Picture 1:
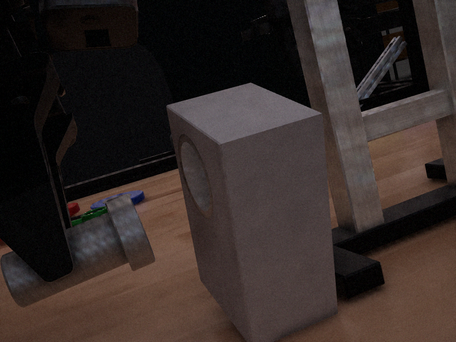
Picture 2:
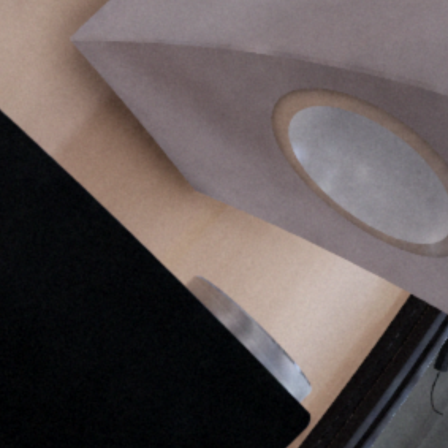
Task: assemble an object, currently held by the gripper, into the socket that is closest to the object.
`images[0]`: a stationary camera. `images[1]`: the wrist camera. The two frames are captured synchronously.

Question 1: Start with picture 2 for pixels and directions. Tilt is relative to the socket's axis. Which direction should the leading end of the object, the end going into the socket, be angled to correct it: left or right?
left
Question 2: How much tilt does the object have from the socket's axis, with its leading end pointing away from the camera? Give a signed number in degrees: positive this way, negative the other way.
0
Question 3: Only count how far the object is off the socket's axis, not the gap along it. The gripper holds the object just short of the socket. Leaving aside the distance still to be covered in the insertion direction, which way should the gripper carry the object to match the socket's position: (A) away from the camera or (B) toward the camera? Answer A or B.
B
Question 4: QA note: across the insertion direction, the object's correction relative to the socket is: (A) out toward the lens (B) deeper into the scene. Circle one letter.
A
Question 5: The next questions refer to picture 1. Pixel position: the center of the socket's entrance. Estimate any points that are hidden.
(194, 176)
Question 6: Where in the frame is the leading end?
(141, 227)
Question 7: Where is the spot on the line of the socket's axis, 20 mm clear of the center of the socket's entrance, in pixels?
(151, 190)
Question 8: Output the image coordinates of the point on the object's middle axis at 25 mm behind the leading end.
(82, 252)
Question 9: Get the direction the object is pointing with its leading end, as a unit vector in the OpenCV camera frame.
[0.90, -0.37, 0.22]
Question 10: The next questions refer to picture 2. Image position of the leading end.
(253, 332)
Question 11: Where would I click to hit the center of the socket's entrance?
(367, 179)
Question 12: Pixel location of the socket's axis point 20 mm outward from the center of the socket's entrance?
(300, 270)
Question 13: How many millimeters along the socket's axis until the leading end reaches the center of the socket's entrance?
30 mm
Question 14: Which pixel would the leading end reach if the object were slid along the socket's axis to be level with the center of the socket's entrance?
(345, 209)
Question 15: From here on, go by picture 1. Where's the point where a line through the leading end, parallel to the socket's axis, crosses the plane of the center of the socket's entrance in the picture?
(209, 204)
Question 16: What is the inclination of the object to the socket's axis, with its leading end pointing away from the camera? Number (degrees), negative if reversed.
-6
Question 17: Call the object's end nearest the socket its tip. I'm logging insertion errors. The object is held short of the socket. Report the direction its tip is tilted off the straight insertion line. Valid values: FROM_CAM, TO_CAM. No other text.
TO_CAM
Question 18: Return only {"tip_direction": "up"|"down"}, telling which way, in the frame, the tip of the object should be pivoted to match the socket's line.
{"tip_direction": "down"}
